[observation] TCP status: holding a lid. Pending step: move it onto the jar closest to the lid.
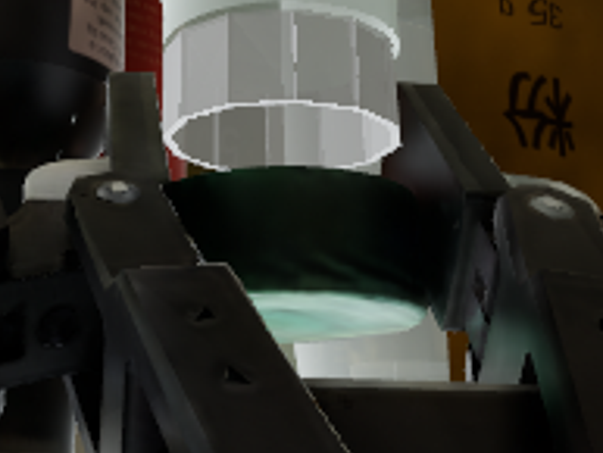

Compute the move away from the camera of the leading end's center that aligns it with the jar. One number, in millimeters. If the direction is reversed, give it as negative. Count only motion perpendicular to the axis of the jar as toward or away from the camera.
-3.2
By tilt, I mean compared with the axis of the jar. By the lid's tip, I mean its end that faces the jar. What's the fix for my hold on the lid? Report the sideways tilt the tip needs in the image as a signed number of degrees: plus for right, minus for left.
2°
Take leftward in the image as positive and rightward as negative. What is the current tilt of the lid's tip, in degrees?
2°
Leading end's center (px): (277, 205)
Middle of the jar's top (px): (280, 141)
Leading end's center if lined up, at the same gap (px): (282, 200)
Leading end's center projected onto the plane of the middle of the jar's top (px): (275, 147)
